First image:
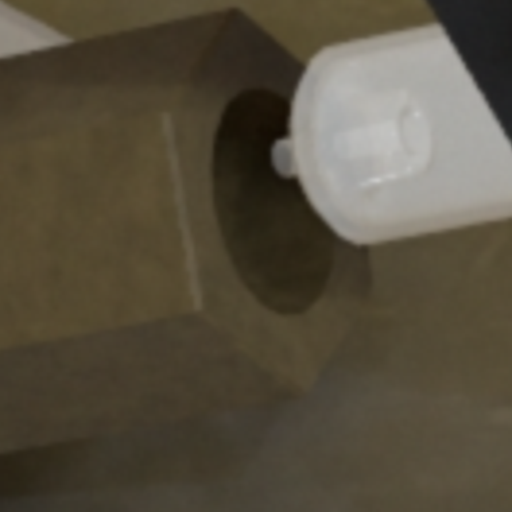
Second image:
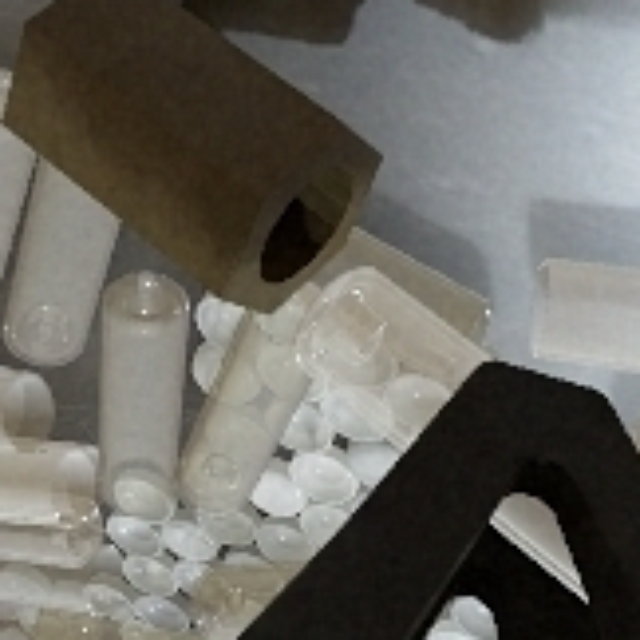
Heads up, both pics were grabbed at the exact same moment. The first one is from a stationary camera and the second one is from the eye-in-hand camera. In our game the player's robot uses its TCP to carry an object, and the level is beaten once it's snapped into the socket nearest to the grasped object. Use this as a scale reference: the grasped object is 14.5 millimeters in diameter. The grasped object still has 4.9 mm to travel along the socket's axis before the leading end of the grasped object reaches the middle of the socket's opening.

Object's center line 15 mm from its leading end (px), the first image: (461, 123)
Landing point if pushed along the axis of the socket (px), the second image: (269, 265)
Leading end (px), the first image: (282, 158)
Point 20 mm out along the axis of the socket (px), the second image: (435, 323)
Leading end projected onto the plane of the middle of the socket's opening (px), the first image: (223, 170)
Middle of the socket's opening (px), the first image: (274, 201)
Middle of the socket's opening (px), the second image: (307, 226)

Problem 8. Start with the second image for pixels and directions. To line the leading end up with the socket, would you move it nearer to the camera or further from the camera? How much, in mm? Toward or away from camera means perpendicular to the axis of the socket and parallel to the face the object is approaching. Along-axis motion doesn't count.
Further, 2 mm

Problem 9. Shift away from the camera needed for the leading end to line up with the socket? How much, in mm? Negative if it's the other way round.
2
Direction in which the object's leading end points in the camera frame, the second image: [-0.75, -0.58, 0.31]

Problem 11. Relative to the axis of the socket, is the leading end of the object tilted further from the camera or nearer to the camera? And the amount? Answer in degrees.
0 degrees
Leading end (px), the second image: (300, 289)

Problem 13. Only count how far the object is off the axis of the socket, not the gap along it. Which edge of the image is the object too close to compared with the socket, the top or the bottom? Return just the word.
bottom
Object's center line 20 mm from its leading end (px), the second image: (430, 392)
